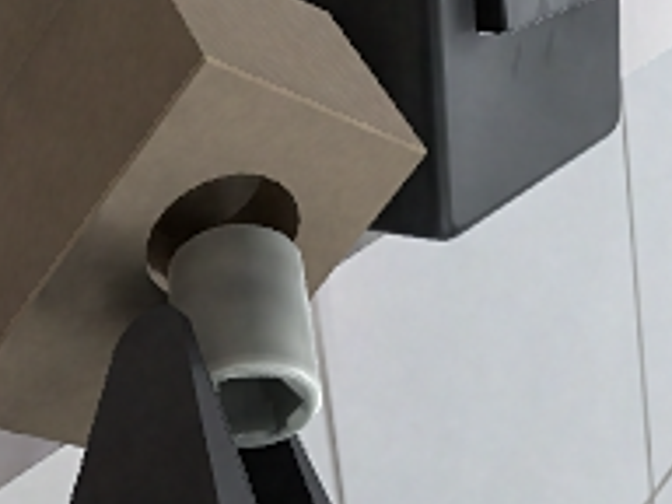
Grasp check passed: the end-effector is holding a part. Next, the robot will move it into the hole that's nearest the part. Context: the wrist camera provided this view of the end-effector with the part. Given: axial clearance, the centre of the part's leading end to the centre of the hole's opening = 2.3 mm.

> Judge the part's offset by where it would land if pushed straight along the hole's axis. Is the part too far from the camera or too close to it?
Too far from the camera, by 2 mm.
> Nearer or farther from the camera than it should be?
farther
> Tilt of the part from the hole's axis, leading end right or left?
Right
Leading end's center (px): [235, 264]
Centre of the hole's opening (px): [223, 238]
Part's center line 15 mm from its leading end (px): [247, 385]
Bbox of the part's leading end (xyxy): [167, 219, 301, 306]
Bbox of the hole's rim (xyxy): [145, 173, 300, 300]
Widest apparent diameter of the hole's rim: 164 px
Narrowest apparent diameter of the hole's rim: 115 px
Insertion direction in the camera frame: [-0.34, -0.55, 0.76]
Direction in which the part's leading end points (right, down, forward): [-0.09, -0.67, 0.73]
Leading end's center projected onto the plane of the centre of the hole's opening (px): [227, 249]
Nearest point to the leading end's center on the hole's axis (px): [231, 253]
